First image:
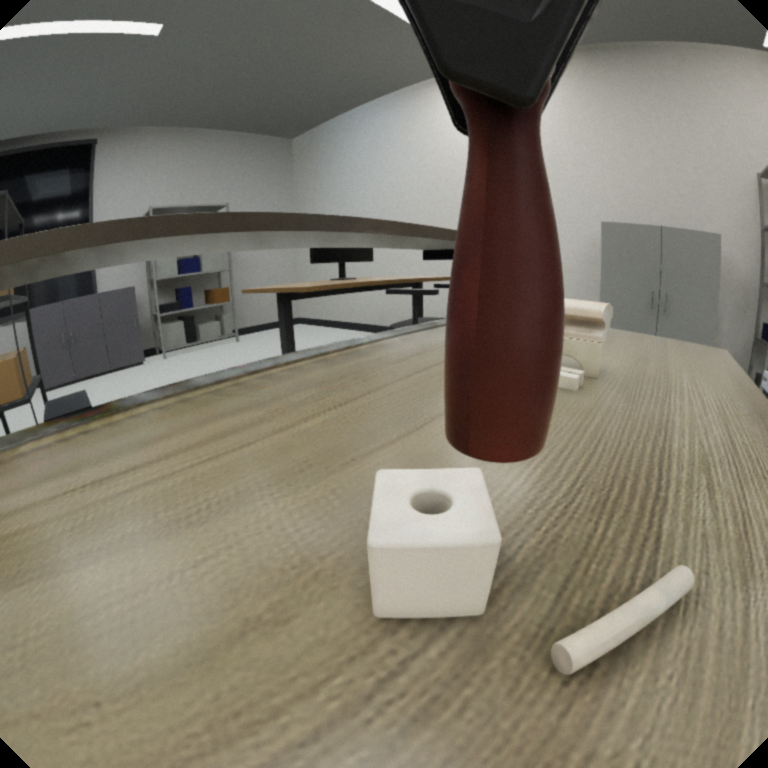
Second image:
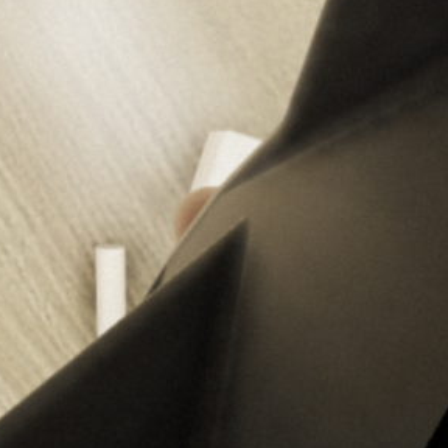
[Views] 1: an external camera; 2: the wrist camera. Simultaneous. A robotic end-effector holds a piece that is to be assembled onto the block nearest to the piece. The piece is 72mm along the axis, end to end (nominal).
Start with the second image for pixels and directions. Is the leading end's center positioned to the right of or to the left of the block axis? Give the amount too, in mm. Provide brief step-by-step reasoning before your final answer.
Leading end at (210, 223), block at (261, 197)
Gap along the axis ≈ 24.3 mm
Pushed straight on, it lands at (196, 211)
Its miss has a component of 65.6 px left
Scale that way ≈ 3.67 px/mm
Offset = 65.6 / 3.67 = 17.9 mm
=> Left, 17.9 mm

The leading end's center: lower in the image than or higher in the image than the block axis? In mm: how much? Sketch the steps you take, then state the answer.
Leading end at (210, 223), block at (261, 197)
Gap along the axis ≈ 24.3 mm
Pushed straight on, it lands at (196, 211)
Its miss has a component of 13.5 px toward the bottom of the picture
Scale that way ≈ 3.72 px/mm
Offset = 13.5 / 3.72 = 3.6 mm
=> Lower, 3.6 mm

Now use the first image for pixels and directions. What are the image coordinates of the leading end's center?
(495, 439)

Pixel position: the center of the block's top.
(432, 499)

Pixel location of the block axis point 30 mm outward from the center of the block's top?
(436, 379)

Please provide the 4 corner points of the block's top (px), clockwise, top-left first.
(376, 467), (481, 465), (505, 538), (365, 542)

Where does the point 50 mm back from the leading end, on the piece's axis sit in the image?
(505, 131)

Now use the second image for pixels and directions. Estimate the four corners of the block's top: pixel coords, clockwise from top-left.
(226, 128), (328, 163), (295, 263), (192, 232)

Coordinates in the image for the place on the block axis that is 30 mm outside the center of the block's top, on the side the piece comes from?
(294, 209)

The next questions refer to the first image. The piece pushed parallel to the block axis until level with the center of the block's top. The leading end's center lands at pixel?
(480, 543)

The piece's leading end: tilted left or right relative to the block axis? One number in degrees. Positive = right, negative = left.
-1

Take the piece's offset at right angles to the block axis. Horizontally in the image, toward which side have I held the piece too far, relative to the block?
The right.
